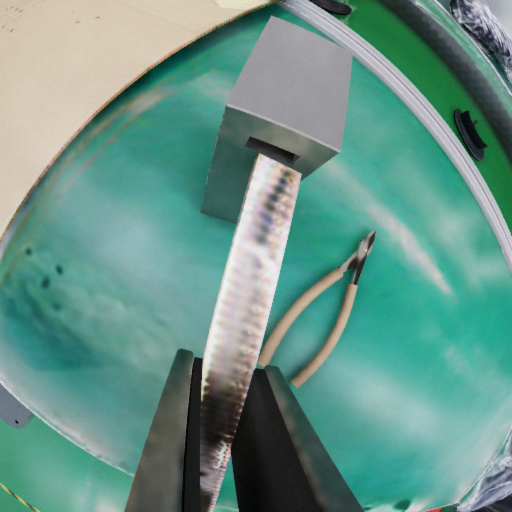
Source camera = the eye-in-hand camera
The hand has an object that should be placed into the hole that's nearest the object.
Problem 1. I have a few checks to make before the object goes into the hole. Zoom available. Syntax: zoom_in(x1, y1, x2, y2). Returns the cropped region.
zoom_in(130, 110, 380, 360)
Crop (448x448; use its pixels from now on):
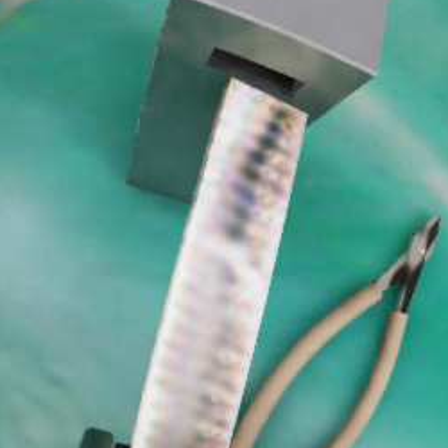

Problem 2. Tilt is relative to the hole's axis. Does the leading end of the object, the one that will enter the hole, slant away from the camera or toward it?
toward

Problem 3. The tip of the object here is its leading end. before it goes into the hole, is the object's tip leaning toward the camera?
yes

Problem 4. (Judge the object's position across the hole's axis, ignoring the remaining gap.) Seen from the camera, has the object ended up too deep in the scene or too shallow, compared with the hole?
Too deep

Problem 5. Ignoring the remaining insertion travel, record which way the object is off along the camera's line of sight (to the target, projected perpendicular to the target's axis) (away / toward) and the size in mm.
Away, 3.2 mm

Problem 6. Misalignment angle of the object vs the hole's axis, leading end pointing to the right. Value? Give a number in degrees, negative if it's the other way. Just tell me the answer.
-1

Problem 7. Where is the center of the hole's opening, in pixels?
(254, 73)

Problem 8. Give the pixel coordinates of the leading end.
(266, 96)

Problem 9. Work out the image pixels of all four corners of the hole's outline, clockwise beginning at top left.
(214, 47), (305, 83), (290, 97), (205, 65)

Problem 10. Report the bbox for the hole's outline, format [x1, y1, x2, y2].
[205, 47, 305, 97]

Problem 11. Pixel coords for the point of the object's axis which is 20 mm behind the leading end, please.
(232, 228)

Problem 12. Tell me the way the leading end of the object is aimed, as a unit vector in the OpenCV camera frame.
[0.25, -0.97, 0.05]

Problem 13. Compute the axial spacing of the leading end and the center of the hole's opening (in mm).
1.4

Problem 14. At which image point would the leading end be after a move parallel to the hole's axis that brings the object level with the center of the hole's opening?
(268, 88)
